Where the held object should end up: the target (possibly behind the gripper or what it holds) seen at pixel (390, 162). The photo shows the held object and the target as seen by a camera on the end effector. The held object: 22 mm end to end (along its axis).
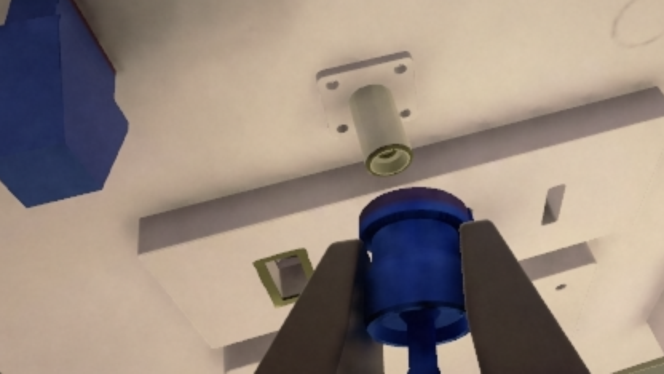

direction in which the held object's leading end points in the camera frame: [-0.06, -0.75, 0.66]
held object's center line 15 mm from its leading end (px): (421, 327)
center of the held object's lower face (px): (413, 214)

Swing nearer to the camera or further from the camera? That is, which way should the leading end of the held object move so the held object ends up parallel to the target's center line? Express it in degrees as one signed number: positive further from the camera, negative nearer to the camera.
0

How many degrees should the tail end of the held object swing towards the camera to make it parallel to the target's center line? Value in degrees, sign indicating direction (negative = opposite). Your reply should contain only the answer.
0
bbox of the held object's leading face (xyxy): [358, 184, 467, 239]

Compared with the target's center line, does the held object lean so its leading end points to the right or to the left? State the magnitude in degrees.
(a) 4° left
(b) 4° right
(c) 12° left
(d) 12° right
d

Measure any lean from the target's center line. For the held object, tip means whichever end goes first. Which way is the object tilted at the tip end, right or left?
Right
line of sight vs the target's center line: 54°
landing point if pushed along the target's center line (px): (380, 111)

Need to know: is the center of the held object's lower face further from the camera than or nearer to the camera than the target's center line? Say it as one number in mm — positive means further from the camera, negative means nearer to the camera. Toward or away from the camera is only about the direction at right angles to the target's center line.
-13.5

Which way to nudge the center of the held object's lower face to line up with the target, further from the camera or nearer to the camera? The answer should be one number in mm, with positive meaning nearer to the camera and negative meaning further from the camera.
-13.5
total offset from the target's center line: 13.5 mm
